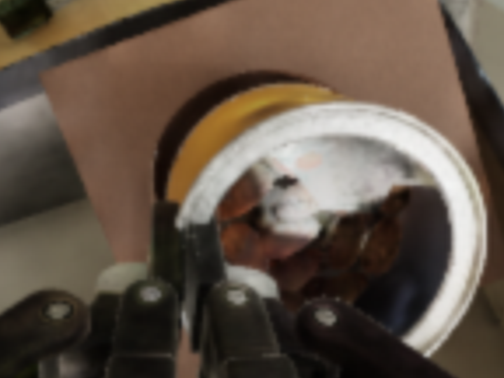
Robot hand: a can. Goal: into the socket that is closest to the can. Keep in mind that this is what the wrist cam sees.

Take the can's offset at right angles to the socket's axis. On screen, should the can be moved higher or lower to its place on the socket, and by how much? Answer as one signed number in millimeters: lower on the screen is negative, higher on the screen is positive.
+3.8 mm
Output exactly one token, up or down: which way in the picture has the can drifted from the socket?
down
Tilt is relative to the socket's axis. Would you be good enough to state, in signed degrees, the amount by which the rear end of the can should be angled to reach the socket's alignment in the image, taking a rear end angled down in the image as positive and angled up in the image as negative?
-6.1°
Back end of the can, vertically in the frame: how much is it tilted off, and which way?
6.1°, down
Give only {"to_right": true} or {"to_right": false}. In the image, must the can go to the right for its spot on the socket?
{"to_right": false}
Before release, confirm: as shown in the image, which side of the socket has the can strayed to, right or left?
Right
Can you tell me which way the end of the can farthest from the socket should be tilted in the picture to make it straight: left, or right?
Left
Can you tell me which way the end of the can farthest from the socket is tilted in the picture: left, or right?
Right
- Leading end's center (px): [284, 201]
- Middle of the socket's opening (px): [267, 188]
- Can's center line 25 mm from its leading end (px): [302, 223]
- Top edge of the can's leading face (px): [289, 81]
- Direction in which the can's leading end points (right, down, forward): [-0.14, -0.31, 0.94]
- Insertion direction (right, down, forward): [-0.06, -0.21, 0.98]
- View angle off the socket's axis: 11.8°
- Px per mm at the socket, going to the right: 2.7
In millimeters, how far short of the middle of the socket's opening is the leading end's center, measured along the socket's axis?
Hard to tell from nearly end-on: roughly 0 to 17 mm. A side view would settle it.
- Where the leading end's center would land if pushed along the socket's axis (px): [281, 198]
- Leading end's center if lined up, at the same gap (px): [270, 191]
